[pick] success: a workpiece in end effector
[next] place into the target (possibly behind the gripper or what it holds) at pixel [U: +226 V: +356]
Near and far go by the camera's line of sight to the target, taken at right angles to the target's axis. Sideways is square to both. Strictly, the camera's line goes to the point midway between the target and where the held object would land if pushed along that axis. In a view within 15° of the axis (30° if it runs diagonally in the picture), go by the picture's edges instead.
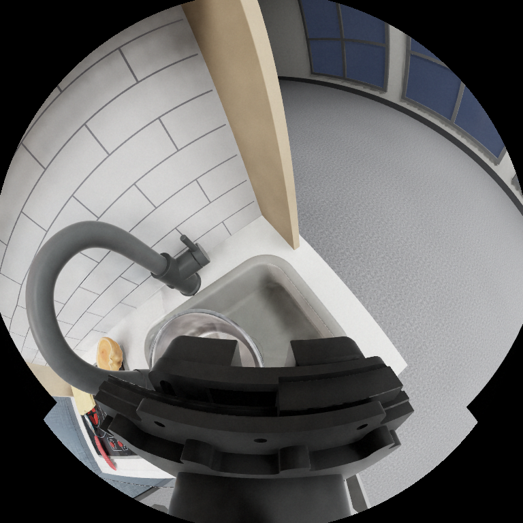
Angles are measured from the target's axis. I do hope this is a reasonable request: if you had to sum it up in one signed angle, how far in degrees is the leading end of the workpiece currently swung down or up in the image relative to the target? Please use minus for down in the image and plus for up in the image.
+4°
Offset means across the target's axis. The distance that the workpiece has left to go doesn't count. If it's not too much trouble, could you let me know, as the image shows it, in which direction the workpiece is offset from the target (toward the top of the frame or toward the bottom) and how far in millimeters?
Toward the bottom of the frame, 11 mm
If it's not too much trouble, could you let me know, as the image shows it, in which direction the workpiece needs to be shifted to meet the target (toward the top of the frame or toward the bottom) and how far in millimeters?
Toward the top of the frame, 11 mm
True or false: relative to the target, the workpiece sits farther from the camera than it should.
True
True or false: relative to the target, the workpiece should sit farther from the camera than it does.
False
